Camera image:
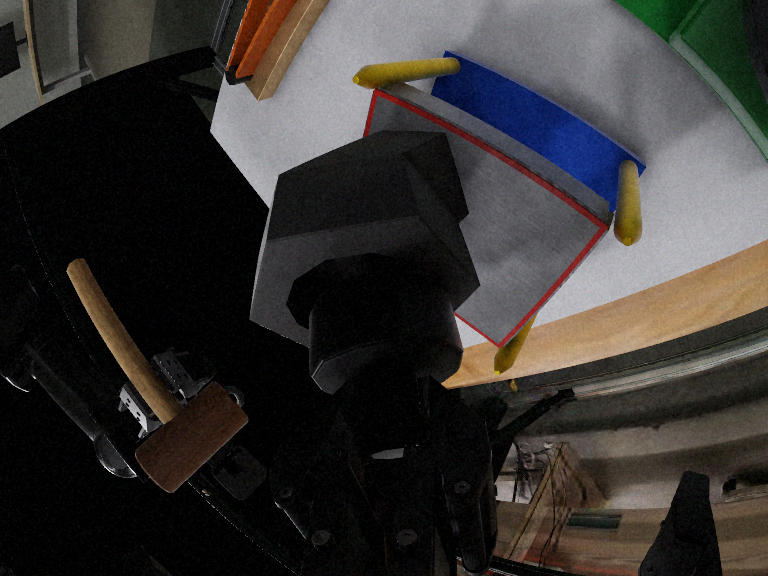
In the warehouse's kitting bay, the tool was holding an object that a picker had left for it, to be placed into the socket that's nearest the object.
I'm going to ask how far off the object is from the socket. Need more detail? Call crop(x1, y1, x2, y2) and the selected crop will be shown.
crop(170, 150, 520, 500)
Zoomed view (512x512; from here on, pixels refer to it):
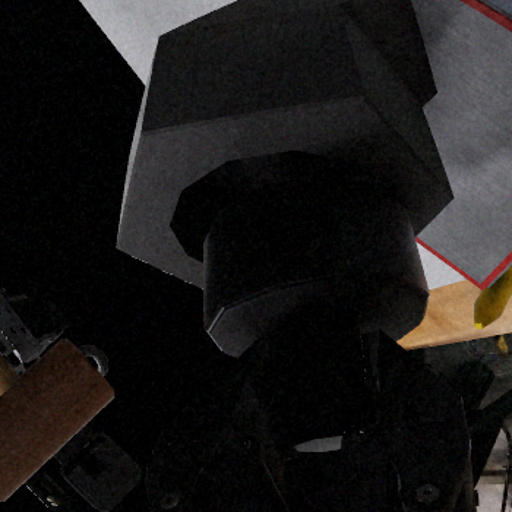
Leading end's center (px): [307, 236]
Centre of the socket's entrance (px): [280, 226]
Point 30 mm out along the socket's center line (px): [289, 322]
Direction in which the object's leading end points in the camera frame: [-0.12, -0.79, 0.60]
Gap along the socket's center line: 2.2 mm
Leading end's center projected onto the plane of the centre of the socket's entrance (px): [306, 230]

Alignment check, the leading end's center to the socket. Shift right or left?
Left

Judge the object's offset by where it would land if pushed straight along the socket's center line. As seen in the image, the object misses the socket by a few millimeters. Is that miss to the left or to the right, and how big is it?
To the right, 7.3 mm

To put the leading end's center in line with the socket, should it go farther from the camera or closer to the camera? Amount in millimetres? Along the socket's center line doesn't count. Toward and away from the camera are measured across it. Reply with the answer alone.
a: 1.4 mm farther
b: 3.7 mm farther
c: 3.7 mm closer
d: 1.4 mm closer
c

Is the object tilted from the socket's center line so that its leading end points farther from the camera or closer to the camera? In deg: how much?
0°

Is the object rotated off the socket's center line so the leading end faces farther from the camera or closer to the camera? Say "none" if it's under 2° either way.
none

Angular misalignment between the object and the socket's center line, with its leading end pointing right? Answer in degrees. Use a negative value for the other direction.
-1
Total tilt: 1°
